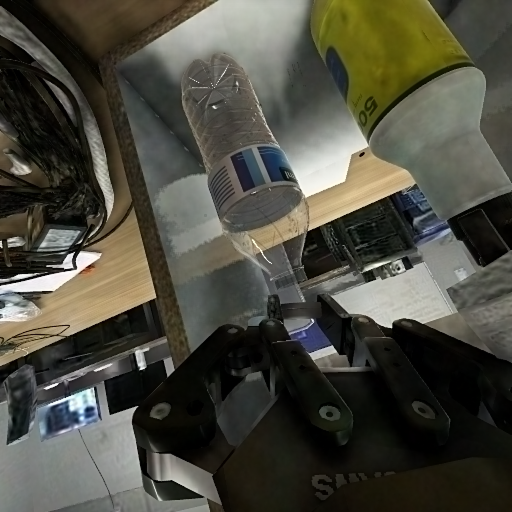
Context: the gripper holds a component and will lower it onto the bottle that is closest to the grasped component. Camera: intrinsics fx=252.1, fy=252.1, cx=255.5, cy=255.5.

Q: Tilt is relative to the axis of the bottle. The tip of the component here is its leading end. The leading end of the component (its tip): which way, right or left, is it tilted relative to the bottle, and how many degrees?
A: Right, 17°
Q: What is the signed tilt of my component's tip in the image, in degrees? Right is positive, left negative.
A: 17°
